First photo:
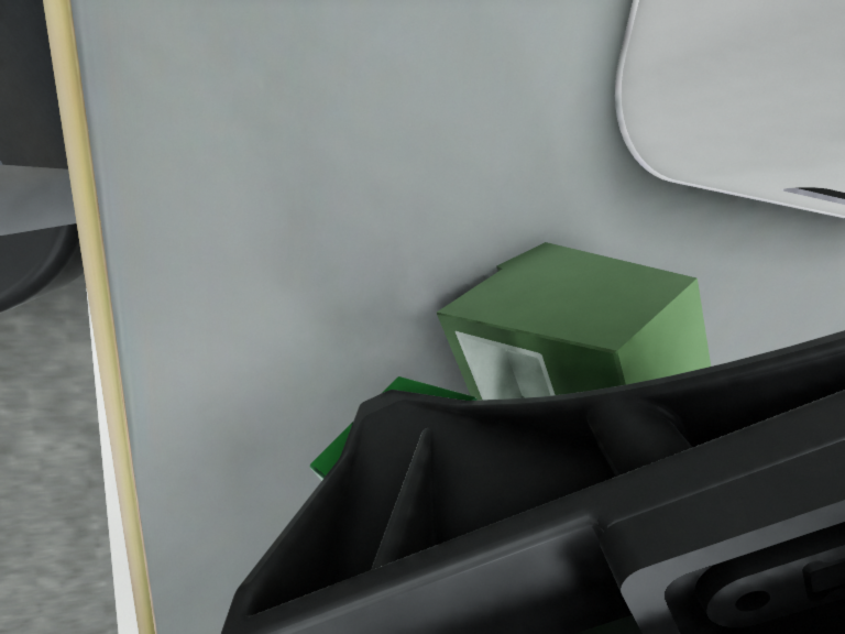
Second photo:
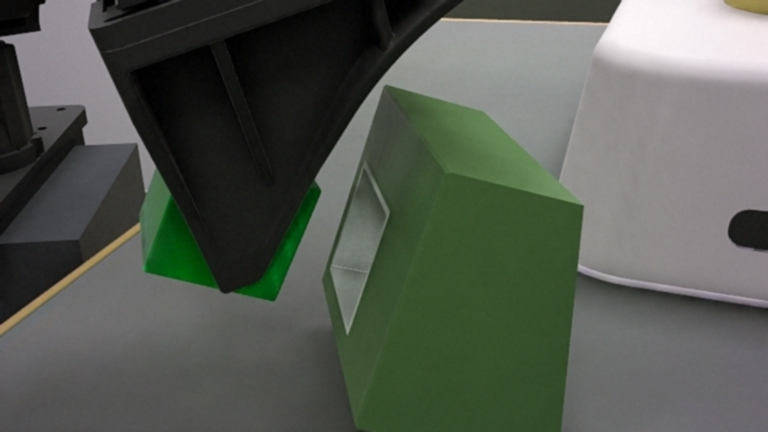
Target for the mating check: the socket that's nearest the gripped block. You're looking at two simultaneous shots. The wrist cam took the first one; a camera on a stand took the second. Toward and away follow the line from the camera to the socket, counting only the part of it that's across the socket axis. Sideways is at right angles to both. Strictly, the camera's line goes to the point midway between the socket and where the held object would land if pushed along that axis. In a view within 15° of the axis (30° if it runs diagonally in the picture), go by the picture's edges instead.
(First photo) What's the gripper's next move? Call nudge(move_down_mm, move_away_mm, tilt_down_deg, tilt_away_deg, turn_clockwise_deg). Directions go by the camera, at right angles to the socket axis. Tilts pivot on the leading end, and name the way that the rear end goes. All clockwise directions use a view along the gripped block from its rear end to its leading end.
nudge(1.8, 3.0, -10, 1, 2)
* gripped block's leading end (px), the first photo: (461, 429)
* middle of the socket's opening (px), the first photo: (512, 394)
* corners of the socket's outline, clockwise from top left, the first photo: (459, 336), (538, 358), (572, 460), (493, 420)
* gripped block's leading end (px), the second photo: (285, 220)
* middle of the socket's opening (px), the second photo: (356, 243)
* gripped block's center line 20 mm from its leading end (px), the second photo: (224, 203)
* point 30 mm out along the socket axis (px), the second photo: (263, 223)
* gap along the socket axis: 23 mm
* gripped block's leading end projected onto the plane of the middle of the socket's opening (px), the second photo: (356, 235)
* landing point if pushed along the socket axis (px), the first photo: (512, 387)
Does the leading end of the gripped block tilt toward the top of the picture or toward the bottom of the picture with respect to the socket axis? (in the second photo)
down
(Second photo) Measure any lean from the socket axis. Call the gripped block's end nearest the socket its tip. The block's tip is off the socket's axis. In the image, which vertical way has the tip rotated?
Down
